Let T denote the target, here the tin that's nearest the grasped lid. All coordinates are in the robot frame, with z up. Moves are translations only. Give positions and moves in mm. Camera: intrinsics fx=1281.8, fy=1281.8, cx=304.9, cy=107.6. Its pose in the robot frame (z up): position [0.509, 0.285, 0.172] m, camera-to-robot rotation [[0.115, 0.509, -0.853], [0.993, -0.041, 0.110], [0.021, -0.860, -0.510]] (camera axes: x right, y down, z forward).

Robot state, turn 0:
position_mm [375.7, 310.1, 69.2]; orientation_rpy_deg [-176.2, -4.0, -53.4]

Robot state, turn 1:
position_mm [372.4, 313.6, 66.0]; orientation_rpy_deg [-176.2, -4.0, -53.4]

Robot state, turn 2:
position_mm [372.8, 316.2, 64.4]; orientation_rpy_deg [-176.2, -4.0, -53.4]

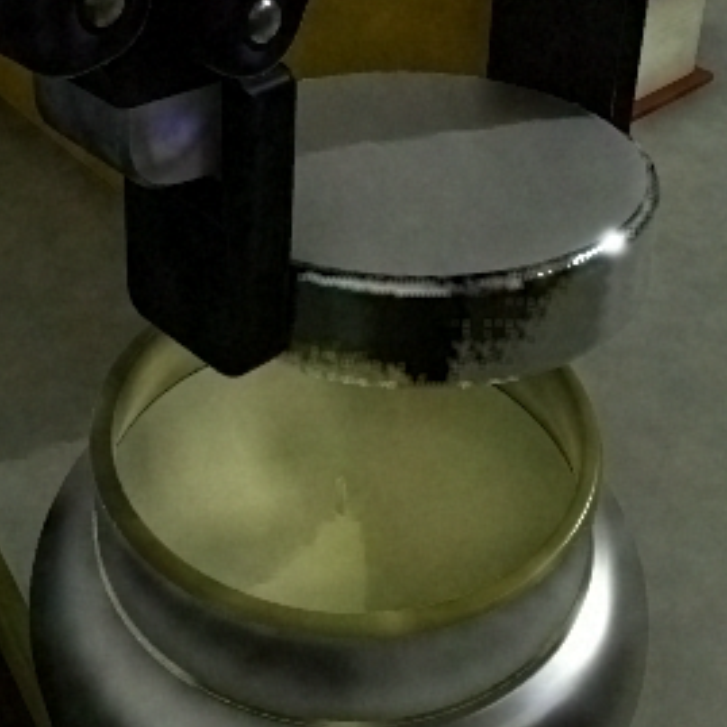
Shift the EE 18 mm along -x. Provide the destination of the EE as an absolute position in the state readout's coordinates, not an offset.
[354.8, 316.2, 64.4]

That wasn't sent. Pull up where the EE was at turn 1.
[372.4, 313.6, 66.0]

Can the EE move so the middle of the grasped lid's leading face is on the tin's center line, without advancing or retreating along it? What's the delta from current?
[24.0, -11.5, 0.0]
